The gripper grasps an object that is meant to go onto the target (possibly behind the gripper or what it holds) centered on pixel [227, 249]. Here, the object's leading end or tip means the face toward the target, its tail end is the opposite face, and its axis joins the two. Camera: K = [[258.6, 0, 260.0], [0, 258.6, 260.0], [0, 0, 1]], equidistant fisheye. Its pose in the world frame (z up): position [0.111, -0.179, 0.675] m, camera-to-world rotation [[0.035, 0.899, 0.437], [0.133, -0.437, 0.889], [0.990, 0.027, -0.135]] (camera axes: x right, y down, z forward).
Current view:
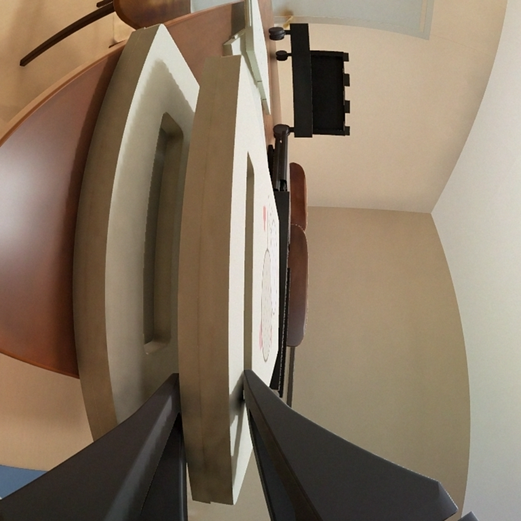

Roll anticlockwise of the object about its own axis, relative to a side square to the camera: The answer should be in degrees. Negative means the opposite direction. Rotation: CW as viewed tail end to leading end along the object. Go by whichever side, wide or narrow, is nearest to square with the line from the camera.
-2
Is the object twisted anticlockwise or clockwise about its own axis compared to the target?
clockwise
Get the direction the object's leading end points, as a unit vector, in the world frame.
[0.02, -0.03, -1.00]
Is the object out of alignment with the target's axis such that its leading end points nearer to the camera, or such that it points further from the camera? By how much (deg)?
1° nearer
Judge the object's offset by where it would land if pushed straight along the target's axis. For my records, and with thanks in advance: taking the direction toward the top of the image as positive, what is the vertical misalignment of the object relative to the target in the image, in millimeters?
-25.2 mm
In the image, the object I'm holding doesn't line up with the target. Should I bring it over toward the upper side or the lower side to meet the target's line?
upper
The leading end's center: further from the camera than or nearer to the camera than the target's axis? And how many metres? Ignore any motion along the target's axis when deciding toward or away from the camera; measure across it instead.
Can't tell exactly from this view: probably between 0.0000 m and 0.0130 m further. I'd look again from closer, or from another side.
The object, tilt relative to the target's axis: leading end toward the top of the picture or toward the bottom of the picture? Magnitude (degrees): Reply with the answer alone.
2° down
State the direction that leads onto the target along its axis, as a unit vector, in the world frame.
[0.00, 0.00, -1.00]
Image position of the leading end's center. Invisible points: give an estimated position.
(250, 281)
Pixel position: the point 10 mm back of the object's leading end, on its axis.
(262, 281)
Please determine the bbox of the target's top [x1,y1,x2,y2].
[128, 19, 256, 466]
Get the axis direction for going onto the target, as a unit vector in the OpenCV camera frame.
[-0.99, -0.03, 0.13]
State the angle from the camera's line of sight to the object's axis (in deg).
81
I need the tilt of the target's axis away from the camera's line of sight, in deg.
75
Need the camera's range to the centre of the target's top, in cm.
20.5 cm
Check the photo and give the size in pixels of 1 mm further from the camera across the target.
0.3
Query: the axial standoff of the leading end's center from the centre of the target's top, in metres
0.0180
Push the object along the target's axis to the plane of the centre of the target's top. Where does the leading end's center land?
(229, 280)
